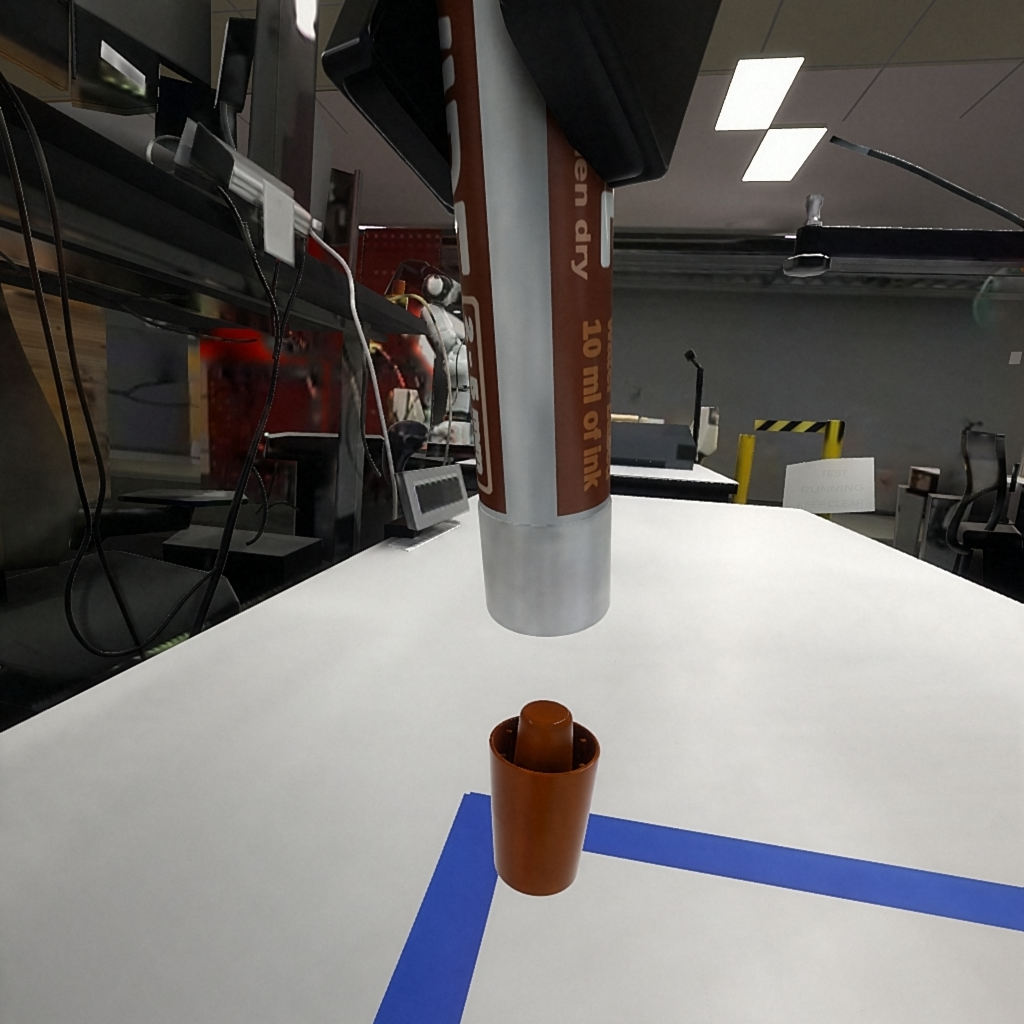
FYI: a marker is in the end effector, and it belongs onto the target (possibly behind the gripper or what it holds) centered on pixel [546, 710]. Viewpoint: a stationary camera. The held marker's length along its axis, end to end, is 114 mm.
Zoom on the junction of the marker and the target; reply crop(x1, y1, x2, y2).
crop(210, 430, 800, 1020)
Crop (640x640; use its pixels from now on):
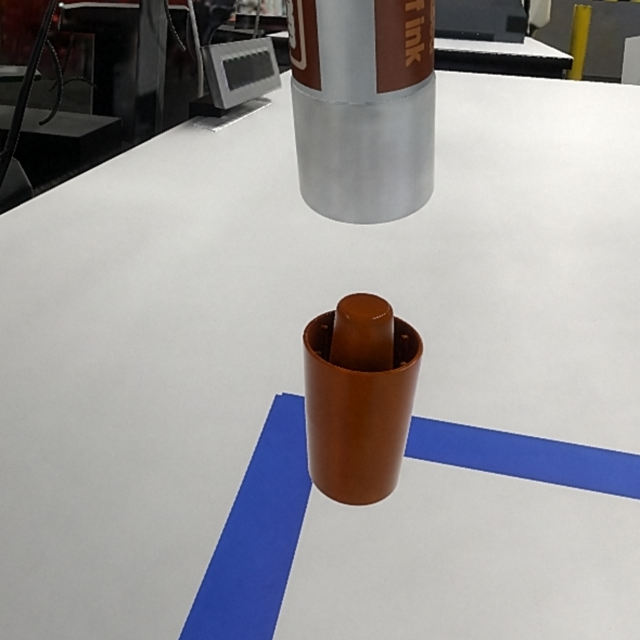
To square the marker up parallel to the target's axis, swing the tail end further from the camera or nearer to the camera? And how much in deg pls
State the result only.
15.0° further
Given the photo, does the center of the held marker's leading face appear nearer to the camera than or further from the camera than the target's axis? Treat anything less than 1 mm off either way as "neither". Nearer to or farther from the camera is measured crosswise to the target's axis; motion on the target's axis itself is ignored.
Nearer
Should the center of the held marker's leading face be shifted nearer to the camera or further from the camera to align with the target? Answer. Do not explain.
Further
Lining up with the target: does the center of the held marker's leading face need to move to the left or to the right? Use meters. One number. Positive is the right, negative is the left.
0.001
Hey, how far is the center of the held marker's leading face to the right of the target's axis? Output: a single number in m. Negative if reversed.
-0.001
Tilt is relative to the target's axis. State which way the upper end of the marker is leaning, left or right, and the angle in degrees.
Left, 5.0 degrees
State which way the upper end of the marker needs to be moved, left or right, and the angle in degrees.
Right, 5.0 degrees
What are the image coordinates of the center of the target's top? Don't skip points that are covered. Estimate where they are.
[365, 304]
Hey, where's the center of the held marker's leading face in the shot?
[366, 185]
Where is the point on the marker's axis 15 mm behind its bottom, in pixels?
[362, 82]
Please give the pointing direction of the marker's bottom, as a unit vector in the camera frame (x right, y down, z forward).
[0.06, 0.92, 0.40]
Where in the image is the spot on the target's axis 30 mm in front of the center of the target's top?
[378, 113]
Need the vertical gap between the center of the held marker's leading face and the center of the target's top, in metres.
0.022
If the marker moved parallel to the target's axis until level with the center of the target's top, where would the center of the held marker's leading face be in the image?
[356, 337]
